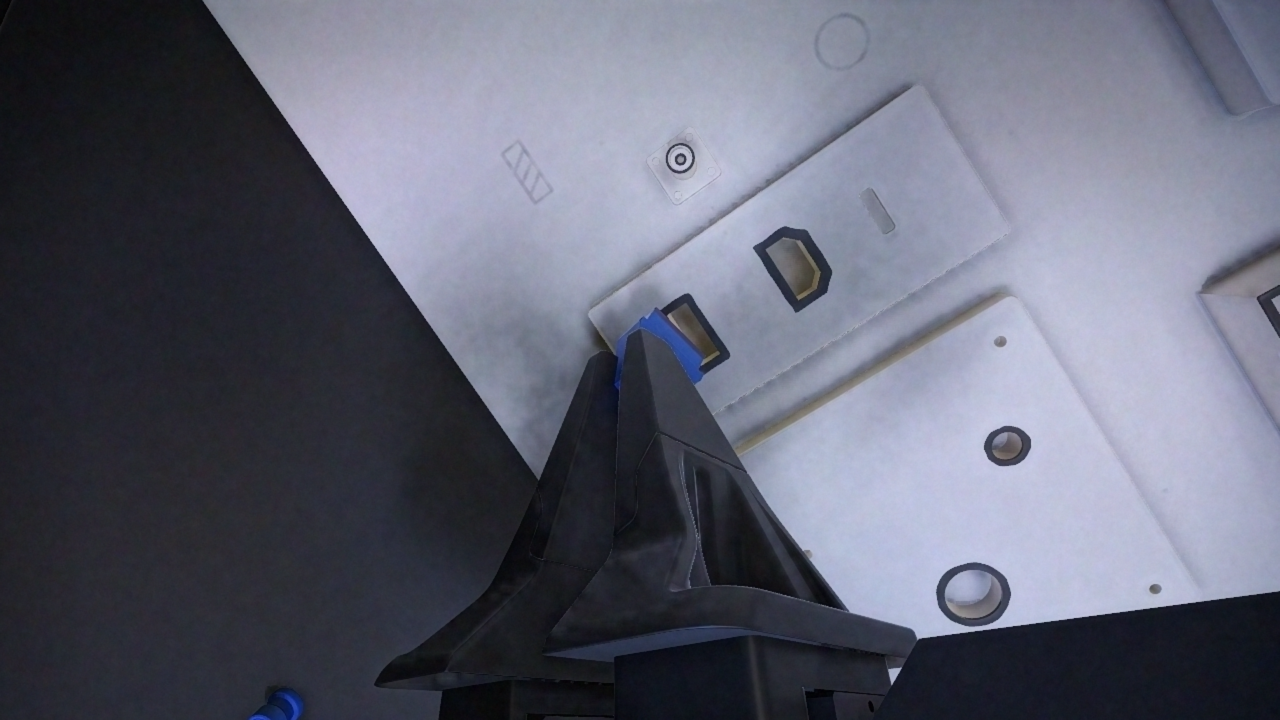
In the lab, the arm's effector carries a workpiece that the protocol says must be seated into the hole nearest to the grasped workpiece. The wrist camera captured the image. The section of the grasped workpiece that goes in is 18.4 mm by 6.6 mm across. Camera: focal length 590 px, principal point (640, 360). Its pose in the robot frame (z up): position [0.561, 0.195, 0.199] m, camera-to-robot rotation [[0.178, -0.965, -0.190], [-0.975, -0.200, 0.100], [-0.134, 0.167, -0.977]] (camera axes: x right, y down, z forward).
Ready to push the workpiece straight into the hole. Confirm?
Not yet. Swing the workpiece's back end 13° to the right and 21° toward the top of the picture, pivoting on its leading end. Roll it 10° clockwise, as seen from its back end. Move the workpiece 4.1 mm to the right and 2.6 mm toward the bottom of the picture. Then slide it straight in.
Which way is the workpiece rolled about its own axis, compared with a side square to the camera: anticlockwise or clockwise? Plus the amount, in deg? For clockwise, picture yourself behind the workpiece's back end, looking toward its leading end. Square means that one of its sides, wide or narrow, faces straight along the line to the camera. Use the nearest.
Clockwise, 14°
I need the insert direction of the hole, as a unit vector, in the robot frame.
[0.00, 0.00, -1.00]
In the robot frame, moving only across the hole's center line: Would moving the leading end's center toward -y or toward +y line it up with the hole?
-y
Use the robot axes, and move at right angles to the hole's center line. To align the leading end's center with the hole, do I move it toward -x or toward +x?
-x
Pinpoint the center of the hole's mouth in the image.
(693, 334)
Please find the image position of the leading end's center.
(673, 338)
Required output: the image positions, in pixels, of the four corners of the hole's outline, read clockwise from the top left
(666, 315), (686, 302), (720, 354), (700, 366)
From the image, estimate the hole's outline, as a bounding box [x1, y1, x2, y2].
[666, 302, 720, 366]
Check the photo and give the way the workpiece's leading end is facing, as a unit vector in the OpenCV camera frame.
[0.35, -0.50, 0.79]
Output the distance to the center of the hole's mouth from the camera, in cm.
18.5 cm
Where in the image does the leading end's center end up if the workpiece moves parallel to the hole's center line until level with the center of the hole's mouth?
(680, 326)
